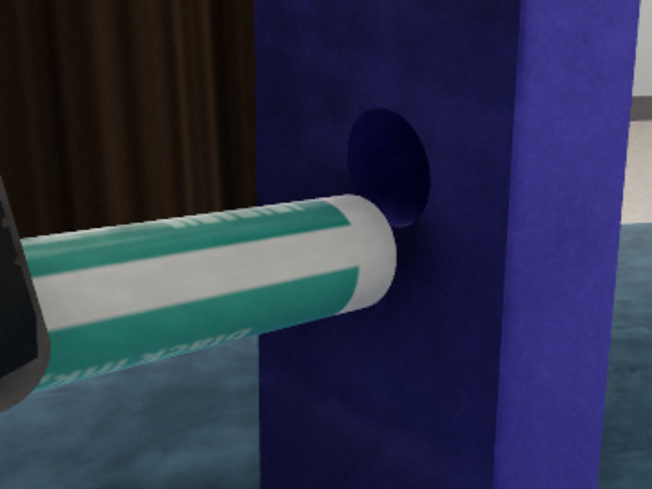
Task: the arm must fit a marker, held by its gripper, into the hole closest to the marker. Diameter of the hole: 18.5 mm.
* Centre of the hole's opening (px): (387, 167)
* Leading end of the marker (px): (355, 251)
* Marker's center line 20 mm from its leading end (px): (249, 271)
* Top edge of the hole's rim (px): (369, 109)
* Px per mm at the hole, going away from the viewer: 4.3
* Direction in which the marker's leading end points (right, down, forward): [0.54, -0.06, 0.84]
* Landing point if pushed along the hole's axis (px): (389, 239)
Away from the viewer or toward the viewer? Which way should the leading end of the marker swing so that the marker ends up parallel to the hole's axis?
Toward
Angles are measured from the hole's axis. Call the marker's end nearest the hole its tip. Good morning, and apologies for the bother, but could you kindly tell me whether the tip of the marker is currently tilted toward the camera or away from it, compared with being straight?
Away
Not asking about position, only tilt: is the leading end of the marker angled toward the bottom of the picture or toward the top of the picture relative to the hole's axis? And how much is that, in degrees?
6° down
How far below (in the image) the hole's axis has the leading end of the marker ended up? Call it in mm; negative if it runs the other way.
10.6
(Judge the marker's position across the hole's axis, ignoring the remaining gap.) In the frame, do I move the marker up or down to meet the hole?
up
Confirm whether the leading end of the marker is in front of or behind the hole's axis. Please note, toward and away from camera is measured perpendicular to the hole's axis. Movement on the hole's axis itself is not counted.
Behind
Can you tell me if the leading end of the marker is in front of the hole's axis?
No
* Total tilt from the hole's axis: 10°
